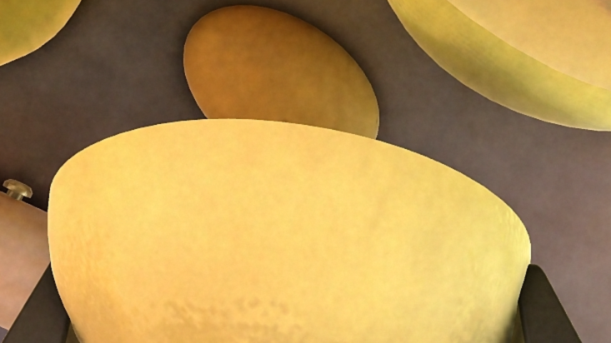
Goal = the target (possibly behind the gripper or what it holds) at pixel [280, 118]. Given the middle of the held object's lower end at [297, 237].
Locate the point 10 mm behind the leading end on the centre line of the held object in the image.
[293, 304]
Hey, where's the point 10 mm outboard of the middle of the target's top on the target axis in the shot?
[275, 146]
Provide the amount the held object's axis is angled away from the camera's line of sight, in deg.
64.3°
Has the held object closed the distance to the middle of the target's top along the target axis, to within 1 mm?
no
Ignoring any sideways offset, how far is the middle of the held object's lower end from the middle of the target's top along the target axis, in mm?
35.9 mm
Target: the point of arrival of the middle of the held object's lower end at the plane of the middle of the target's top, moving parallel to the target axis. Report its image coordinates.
[308, 121]
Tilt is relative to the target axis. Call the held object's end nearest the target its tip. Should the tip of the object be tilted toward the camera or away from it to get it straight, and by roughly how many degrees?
Away from the camera, 29.2°
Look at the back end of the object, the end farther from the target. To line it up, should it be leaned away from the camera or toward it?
Toward it
